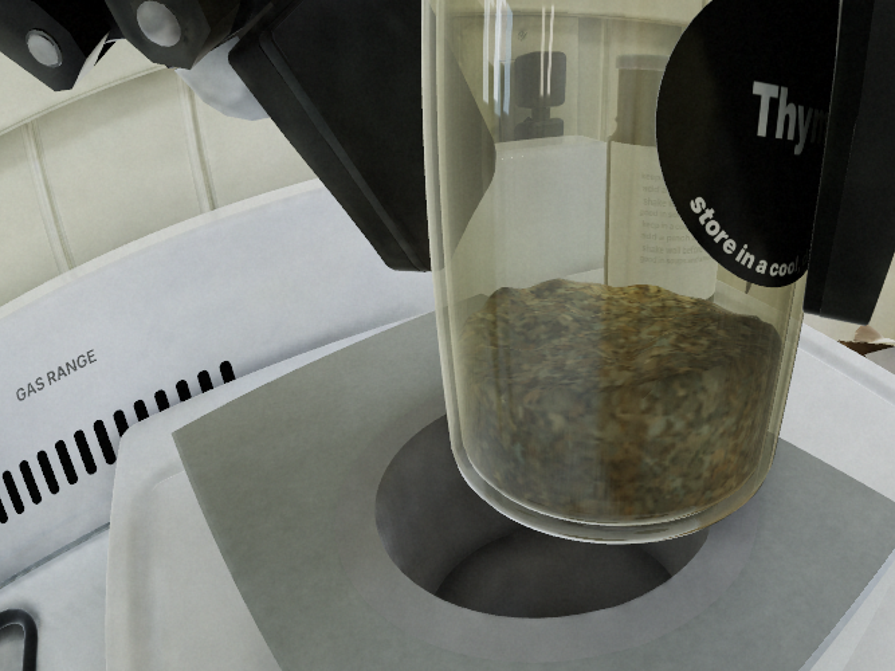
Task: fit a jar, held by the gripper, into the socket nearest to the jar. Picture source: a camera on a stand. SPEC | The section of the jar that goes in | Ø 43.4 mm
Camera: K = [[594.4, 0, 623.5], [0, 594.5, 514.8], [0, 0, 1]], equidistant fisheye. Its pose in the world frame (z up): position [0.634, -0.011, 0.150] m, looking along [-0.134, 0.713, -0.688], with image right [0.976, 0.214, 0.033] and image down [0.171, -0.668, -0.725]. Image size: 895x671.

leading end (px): (612, 454)
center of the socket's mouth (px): (544, 478)
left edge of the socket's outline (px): (379, 484)
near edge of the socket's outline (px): (539, 619)
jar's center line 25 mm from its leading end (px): (620, 278)
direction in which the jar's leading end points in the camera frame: [-0.05, 0.77, 0.63]
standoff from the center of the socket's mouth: 1.5 mm
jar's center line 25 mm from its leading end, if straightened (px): (617, 283)
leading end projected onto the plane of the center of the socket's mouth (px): (612, 463)

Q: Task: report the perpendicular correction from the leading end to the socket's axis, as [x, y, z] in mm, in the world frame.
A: [-8.1, -5.5, 0.0]

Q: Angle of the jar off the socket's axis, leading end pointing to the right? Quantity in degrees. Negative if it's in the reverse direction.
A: -1

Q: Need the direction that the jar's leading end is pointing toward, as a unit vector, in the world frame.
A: [0.00, -0.07, -1.00]

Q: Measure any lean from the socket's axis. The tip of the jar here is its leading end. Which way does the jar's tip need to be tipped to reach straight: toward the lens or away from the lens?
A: Away from the lens, by 4°.

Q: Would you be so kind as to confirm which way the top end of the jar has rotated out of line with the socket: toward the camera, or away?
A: Away

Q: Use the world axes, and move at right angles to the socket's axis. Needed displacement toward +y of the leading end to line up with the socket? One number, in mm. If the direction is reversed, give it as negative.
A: -5.5

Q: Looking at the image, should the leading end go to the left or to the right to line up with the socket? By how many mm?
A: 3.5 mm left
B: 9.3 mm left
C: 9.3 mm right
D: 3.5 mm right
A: B

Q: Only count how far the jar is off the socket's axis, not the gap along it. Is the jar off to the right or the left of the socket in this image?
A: The right

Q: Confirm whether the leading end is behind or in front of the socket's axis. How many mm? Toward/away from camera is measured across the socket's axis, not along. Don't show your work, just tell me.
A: 3.0 mm behind

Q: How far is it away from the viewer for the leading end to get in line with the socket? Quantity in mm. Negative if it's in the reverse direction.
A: -3.0
